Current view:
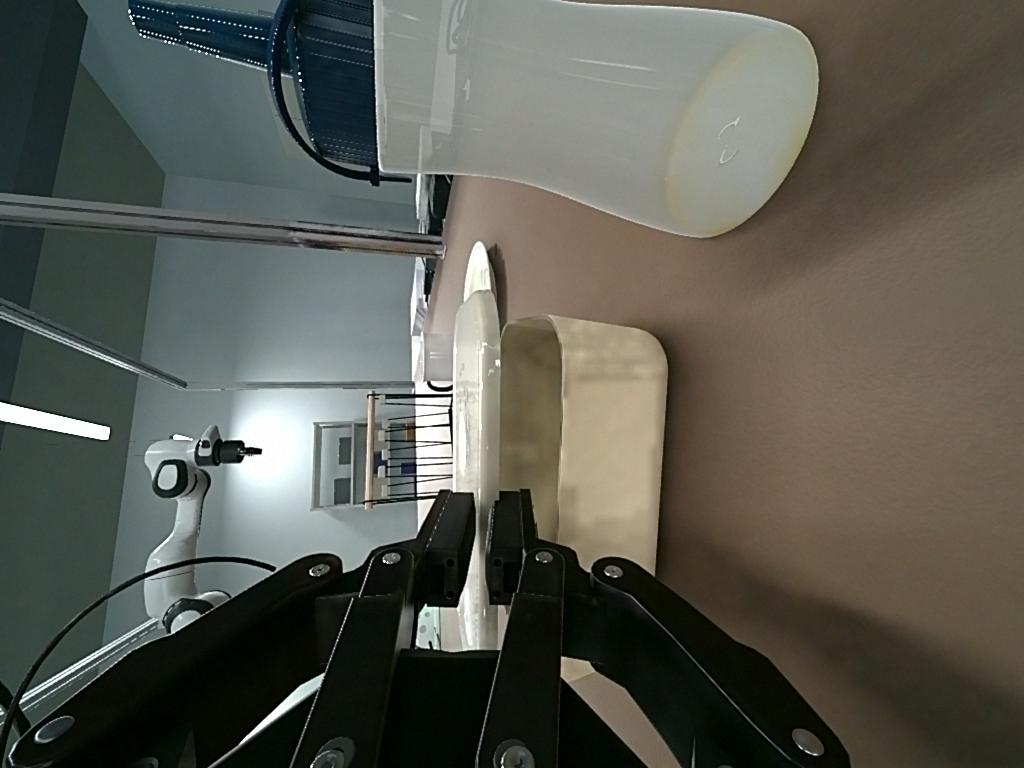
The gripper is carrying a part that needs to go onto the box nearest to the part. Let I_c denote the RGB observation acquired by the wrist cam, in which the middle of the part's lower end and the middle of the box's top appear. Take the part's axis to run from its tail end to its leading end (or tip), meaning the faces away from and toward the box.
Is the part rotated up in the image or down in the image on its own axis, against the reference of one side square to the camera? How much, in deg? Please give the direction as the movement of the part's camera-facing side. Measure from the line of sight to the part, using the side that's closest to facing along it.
18° down
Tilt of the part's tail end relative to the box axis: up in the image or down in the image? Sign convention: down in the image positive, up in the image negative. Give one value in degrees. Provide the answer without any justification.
-1
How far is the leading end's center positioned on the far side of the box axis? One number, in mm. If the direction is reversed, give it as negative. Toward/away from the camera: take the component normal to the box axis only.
-5.2
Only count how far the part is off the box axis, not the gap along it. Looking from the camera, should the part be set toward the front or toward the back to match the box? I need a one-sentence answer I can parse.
It should be set toward the back.
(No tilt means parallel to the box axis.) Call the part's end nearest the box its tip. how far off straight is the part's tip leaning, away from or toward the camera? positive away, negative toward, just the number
-3°
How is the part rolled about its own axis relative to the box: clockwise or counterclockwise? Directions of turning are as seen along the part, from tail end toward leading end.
Counterclockwise
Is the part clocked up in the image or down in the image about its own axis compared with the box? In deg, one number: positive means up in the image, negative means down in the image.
2
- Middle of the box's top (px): (519, 484)
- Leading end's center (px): (476, 479)
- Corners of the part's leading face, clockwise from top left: (463, 310), (501, 276), (496, 753), (462, 587)
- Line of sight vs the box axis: 73°
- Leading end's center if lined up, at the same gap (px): (474, 487)
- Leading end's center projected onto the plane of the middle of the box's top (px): (521, 475)
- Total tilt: 3°
